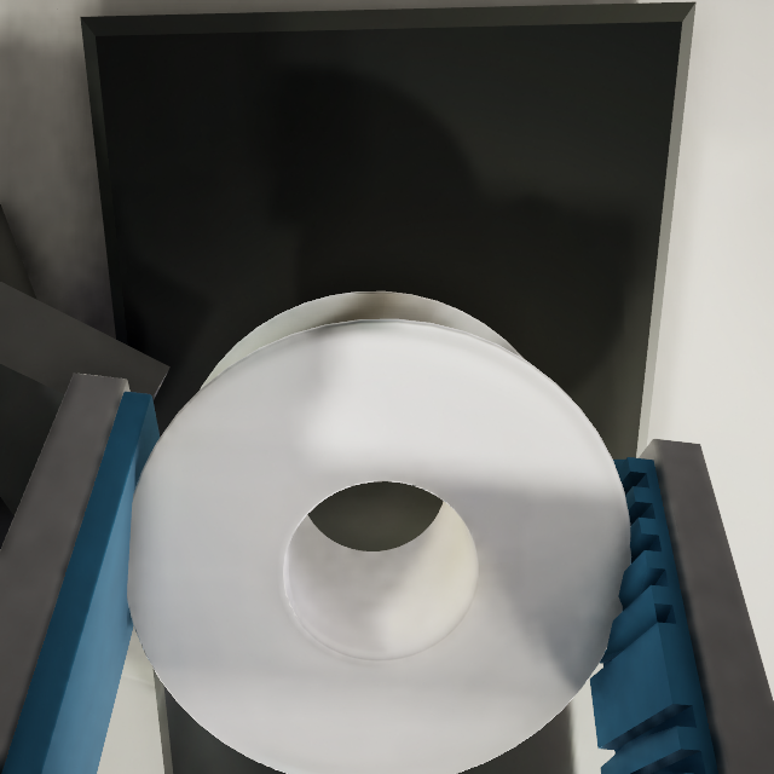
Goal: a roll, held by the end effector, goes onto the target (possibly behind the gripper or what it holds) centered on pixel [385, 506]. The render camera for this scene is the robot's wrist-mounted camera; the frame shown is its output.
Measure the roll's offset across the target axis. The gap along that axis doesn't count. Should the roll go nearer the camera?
No
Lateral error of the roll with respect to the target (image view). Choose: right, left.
Left
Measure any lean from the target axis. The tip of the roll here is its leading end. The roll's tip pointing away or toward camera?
away
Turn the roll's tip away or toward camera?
toward
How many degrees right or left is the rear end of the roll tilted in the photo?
2° right.
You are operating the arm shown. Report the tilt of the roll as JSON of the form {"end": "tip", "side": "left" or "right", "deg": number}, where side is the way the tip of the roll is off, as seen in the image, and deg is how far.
{"end": "tip", "side": "left", "deg": 2}
